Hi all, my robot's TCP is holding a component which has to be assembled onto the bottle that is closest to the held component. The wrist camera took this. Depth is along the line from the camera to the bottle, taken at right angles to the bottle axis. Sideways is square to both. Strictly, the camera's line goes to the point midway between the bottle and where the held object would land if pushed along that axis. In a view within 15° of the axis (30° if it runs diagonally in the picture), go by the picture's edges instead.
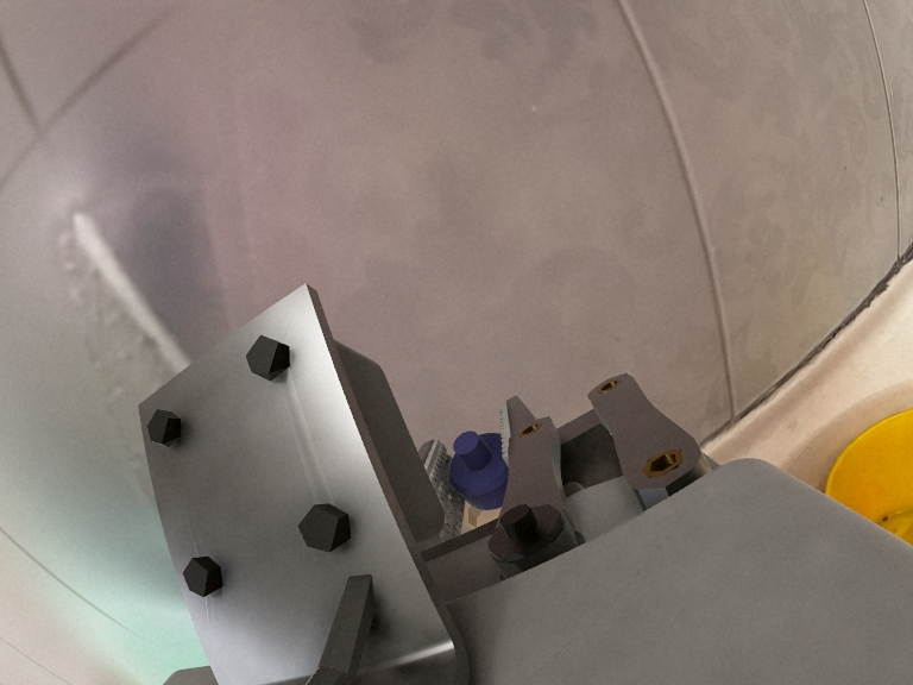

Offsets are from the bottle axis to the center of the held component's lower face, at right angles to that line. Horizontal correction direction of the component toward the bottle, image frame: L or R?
L

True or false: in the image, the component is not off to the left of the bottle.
True

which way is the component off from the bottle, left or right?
right

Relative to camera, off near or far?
Far

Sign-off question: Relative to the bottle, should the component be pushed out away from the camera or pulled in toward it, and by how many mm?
In toward the camera, 2.0 mm

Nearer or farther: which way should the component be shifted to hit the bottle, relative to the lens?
Nearer

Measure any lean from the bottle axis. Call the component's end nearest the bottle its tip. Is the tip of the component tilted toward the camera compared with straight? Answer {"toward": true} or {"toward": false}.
{"toward": false}

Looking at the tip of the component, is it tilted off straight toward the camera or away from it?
Away
